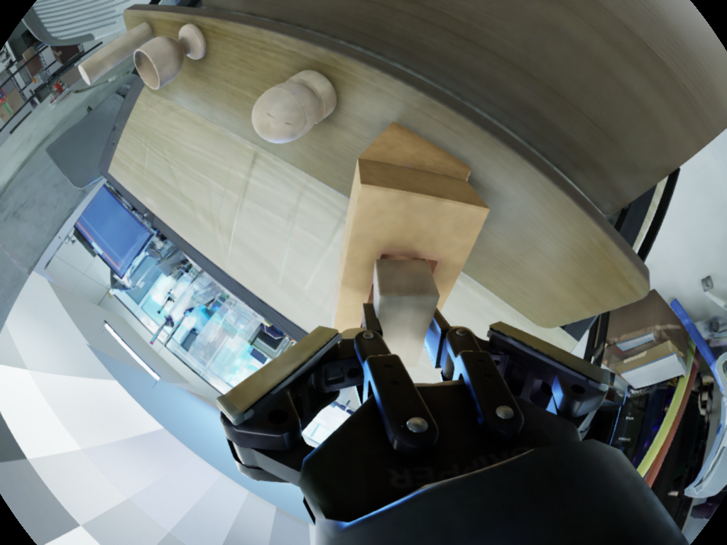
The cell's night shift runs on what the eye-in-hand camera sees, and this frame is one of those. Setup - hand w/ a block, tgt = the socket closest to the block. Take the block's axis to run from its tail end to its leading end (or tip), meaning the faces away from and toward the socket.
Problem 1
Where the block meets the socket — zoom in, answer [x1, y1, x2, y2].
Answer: [330, 180, 490, 340]
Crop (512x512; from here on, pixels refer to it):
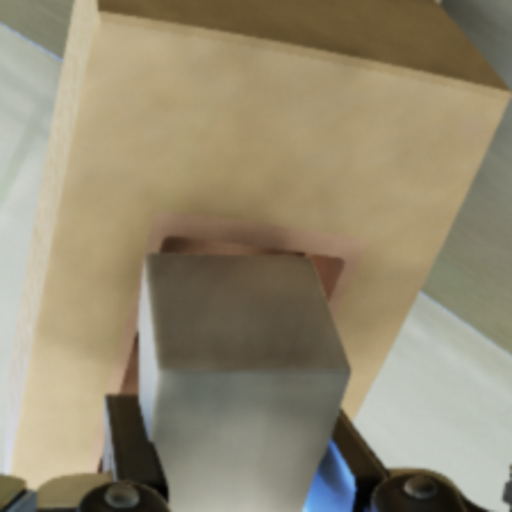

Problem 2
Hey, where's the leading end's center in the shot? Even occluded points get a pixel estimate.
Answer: (207, 384)

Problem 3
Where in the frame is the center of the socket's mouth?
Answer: (210, 378)

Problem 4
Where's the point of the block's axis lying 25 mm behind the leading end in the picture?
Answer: (225, 485)

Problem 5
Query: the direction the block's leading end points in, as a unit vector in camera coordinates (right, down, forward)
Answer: [-0.05, -0.62, 0.78]

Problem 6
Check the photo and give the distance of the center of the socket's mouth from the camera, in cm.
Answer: 18.5 cm

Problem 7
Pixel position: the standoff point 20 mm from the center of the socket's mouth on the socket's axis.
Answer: (224, 456)

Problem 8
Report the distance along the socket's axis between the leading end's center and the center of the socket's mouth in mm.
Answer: 6 mm

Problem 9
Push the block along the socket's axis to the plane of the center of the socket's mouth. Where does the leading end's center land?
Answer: (203, 361)

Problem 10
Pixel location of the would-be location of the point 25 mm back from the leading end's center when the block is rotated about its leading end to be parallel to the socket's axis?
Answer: (225, 489)

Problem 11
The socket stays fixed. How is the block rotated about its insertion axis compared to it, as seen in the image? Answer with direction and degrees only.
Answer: counterclockwise 7.5 degrees

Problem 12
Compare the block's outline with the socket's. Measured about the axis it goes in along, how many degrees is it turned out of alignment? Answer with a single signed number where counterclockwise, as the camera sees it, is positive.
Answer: +7.5 degrees

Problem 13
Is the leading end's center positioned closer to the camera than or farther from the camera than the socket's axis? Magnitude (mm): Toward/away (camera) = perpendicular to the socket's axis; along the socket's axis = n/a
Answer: closer, 5 mm

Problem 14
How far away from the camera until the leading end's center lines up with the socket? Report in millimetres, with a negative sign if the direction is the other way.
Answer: 5

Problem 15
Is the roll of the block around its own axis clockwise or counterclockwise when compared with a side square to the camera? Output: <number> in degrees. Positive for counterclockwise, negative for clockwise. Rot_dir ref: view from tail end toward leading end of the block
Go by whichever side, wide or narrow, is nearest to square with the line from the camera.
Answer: -14.6

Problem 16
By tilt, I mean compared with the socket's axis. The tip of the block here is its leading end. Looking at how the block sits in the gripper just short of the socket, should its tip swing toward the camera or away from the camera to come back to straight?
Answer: Its tip should swing 2.1° toward the camera.

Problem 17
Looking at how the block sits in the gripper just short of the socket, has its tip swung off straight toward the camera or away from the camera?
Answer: Its tip has swung 2.1° away from the camera.
